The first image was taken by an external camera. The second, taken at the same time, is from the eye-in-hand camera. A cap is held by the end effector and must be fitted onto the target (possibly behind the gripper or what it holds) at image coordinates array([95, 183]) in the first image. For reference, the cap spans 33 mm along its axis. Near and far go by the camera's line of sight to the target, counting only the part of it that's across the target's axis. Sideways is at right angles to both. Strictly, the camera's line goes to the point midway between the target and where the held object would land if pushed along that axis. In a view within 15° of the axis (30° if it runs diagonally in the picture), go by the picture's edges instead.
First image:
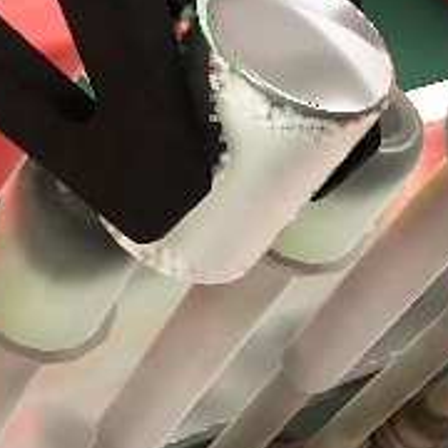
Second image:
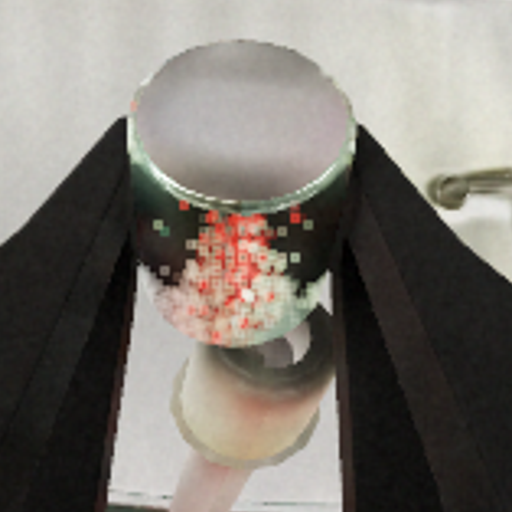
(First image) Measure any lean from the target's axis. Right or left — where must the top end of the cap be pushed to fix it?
It must be pushed to the left.
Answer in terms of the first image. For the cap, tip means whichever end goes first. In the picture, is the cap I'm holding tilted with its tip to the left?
Yes
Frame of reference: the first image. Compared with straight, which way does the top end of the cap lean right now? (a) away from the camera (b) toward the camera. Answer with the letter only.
a
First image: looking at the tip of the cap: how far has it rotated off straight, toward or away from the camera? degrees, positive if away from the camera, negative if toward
-5°
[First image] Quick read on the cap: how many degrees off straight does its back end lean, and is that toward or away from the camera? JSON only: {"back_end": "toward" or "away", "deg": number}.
{"back_end": "away", "deg": 5}
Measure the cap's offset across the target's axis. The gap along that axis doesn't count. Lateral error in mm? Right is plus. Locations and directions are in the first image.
10.5 mm
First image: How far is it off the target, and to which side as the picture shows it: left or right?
10.5 mm to the right
